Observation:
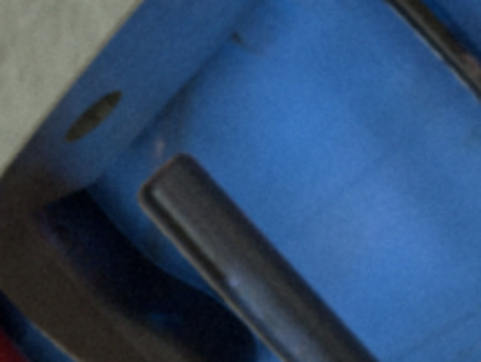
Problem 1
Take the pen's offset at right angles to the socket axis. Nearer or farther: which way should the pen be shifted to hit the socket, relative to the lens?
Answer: Farther
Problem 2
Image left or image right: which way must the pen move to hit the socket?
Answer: Image left
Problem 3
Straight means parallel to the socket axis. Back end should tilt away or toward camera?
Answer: toward
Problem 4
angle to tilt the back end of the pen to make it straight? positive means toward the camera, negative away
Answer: +7°
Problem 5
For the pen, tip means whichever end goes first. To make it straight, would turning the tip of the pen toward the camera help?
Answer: No
